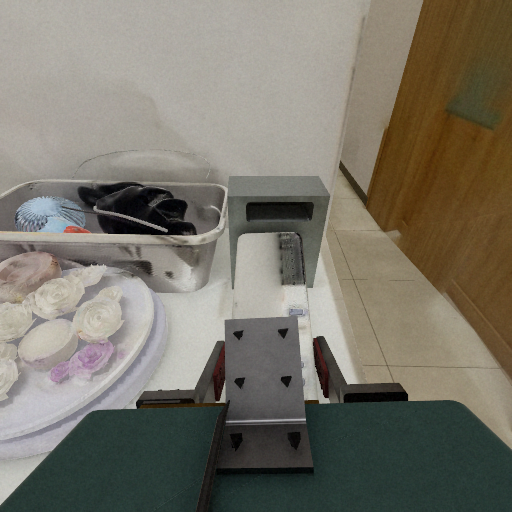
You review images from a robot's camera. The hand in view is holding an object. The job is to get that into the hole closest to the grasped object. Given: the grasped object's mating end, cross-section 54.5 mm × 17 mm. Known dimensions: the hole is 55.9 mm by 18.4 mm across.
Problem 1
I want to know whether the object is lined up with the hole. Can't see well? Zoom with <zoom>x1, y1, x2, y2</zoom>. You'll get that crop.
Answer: <zoom>170, 160, 370, 360</zoom>
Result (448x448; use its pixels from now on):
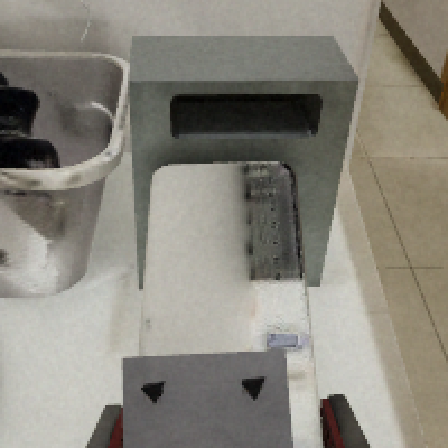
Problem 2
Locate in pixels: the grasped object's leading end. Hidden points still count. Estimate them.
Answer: (223, 172)
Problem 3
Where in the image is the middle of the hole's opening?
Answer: (245, 116)
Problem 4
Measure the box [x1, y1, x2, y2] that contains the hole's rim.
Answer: [170, 93, 323, 139]
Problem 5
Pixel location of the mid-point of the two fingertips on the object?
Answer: (225, 427)
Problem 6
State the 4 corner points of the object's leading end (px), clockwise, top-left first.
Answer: (159, 162), (287, 157), (285, 182), (164, 186)
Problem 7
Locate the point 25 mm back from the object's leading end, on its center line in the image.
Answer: (224, 228)
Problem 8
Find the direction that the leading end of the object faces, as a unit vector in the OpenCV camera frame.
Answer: [0.01, -0.85, 0.53]
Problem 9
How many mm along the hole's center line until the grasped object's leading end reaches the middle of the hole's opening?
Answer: 5.2 mm
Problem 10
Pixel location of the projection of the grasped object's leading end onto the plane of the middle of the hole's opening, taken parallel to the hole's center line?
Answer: (222, 165)
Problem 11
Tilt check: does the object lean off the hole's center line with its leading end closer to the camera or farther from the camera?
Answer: closer
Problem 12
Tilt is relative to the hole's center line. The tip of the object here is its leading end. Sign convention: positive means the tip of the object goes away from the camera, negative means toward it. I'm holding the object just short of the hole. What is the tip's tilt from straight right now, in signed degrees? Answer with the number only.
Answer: -20
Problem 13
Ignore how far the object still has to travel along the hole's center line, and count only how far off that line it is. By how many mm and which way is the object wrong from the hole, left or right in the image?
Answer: 12.0 mm left
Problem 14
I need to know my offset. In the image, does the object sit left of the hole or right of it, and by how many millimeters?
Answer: Left of it, 12.0 mm
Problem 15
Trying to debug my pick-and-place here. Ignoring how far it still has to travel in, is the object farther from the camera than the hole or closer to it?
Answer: Farther
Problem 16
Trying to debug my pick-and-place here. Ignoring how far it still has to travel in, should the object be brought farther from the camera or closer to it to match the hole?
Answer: Closer
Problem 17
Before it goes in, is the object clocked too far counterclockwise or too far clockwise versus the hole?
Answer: counterclockwise
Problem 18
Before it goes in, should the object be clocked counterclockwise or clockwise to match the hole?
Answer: clockwise
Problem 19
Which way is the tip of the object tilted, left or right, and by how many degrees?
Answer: Right, 7 degrees
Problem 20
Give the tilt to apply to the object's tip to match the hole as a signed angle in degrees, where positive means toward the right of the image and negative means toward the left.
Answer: -7°
